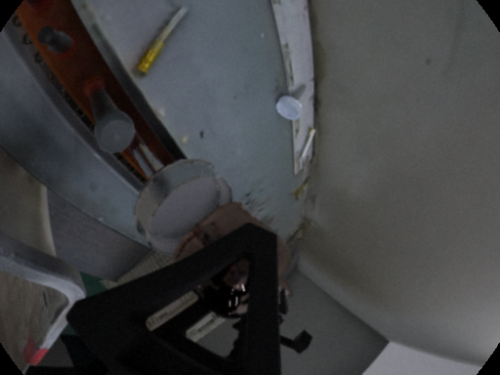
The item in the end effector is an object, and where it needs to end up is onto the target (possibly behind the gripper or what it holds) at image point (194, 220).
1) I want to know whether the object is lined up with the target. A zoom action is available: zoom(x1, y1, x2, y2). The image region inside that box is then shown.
zoom(70, 140, 260, 330)
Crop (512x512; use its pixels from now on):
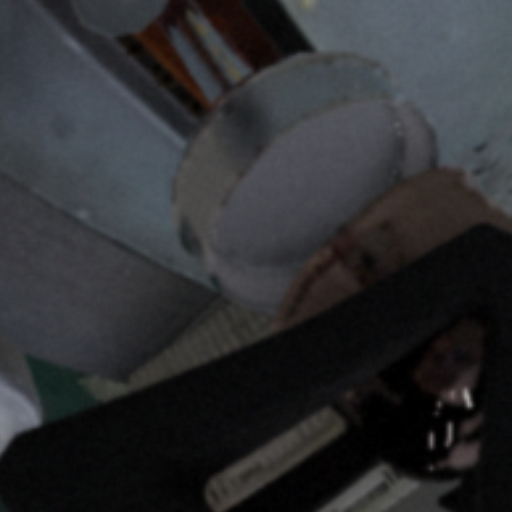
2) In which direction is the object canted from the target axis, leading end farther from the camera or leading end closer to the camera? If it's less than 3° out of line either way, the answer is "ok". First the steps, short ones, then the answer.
If it were straight, the object would be seen about 63° from end-on
It's seen about 69° from end-on
Its rear end leans 69 - 63 = 6° farther from the camera, so its leading end points closer to the camera
Answer: Closer
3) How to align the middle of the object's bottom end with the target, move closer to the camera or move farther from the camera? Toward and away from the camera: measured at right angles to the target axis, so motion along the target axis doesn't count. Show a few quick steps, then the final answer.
Leading end at [381, 271], target at [335, 217]
Gap along the axis ≈ 5.6 mm
Pushed straight on, it lands at [365, 253]
Its miss has a component of 47.3 px farther from the camera
Scale that way ≈ 2.68 px/mm
Offset = 47.3 / 2.68 = 17.6 mm
Answer: Closer
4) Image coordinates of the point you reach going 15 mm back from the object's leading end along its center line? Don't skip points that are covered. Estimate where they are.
[431, 321]
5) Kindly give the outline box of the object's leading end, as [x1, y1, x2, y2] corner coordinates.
[270, 165, 475, 361]
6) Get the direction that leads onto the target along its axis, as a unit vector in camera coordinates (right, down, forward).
[-0.68, -0.54, 0.50]
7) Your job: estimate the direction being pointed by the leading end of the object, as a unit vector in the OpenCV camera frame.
[-0.72, -0.58, 0.39]
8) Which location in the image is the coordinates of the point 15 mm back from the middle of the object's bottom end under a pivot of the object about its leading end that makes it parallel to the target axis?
[427, 321]
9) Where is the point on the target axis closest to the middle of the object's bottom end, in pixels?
[352, 236]
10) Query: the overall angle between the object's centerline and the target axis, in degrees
7
